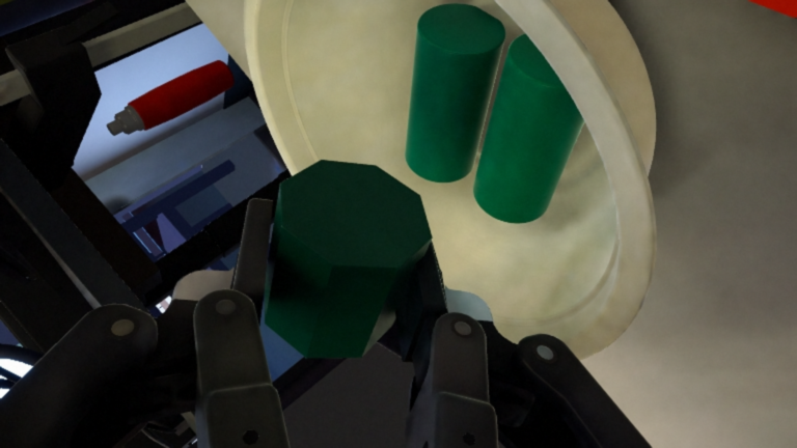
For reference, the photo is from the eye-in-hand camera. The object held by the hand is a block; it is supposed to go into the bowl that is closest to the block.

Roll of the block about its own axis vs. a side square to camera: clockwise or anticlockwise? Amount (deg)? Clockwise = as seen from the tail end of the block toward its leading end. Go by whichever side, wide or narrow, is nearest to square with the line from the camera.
Anticlockwise, 22°
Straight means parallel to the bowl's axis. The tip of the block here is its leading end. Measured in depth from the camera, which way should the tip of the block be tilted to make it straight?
Toward the camera
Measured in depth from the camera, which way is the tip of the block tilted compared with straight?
Away from the camera
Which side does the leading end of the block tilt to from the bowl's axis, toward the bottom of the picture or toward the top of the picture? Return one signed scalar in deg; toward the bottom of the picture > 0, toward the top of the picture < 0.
0
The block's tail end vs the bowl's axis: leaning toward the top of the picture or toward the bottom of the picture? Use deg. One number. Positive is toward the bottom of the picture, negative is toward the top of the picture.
0
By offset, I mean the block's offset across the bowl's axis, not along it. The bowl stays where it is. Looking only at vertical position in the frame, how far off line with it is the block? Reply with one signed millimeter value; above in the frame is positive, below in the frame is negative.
-9.2 mm
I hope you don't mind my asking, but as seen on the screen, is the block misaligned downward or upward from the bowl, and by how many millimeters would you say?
Downward, 9.2 mm
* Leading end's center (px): (380, 228)
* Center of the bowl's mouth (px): (402, 174)
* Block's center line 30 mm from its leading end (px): (315, 281)
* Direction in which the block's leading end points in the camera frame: [0.55, -0.46, 0.70]
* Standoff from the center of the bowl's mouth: 16.8 mm
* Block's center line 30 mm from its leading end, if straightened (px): (305, 289)
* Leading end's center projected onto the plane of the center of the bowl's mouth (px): (417, 199)
